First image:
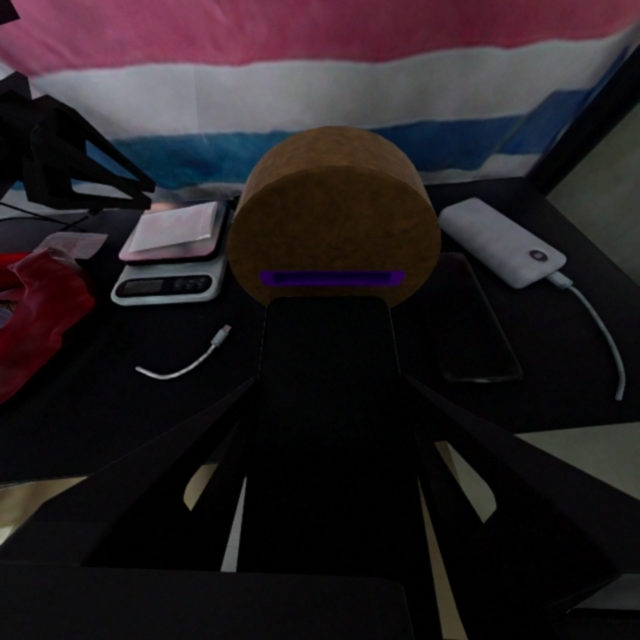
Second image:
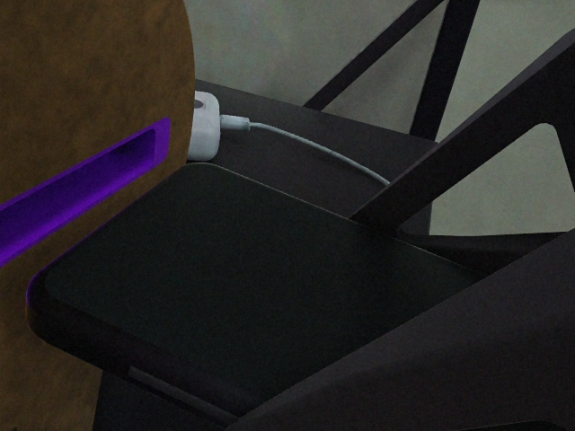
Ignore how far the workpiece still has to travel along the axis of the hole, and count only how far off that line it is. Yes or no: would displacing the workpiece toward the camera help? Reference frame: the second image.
No

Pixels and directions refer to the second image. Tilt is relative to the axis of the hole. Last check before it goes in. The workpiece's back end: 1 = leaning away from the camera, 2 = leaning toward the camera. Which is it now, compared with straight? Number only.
1

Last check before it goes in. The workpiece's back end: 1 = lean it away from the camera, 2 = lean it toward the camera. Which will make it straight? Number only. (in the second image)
2

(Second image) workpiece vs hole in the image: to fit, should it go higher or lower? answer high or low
high

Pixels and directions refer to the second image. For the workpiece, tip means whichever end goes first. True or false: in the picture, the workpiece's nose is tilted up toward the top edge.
True
